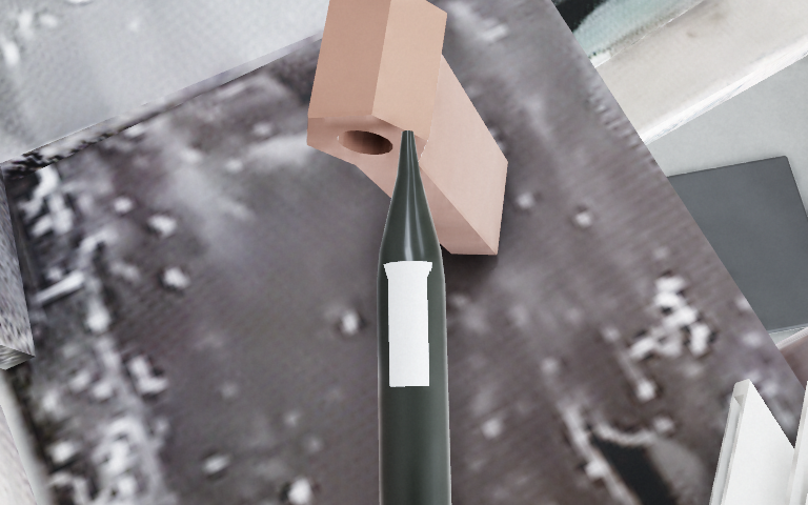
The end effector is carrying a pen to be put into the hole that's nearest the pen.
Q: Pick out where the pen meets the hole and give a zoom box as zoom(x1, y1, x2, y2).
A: zoom(280, 30, 580, 330)
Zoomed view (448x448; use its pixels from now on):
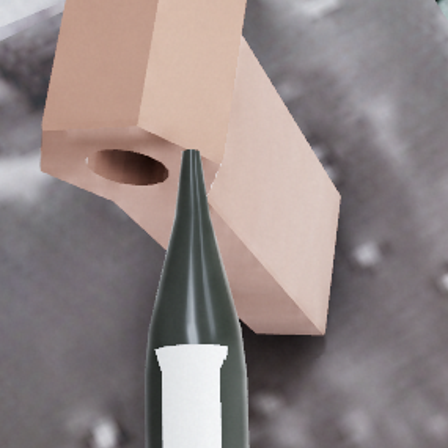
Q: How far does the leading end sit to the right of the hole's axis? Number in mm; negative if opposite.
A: 5.5
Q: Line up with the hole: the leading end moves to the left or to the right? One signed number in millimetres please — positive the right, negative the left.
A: -5.5
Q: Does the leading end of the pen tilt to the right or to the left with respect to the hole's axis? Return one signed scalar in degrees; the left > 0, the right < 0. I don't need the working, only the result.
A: 10
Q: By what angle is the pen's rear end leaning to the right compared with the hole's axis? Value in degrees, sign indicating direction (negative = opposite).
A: 10
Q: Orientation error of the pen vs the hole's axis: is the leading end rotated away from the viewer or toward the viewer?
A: Toward
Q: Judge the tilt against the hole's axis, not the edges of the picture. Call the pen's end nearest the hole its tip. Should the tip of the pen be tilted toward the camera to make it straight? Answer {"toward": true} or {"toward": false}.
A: {"toward": false}
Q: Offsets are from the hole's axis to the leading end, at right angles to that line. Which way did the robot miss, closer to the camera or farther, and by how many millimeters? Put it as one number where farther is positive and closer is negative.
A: -9.1 mm
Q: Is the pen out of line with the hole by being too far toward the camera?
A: Yes
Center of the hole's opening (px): [127, 168]
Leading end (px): [191, 152]
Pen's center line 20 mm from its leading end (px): [195, 376]
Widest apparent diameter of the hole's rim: 85 px
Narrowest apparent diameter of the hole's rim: 33 px
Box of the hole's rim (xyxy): [85, 149, 168, 185]
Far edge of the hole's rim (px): [125, 184]
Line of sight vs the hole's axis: 67°
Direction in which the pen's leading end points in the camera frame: [-0.02, -0.98, 0.18]
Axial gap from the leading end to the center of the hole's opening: 1.4 mm
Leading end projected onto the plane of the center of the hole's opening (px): [193, 137]
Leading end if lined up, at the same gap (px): [125, 181]
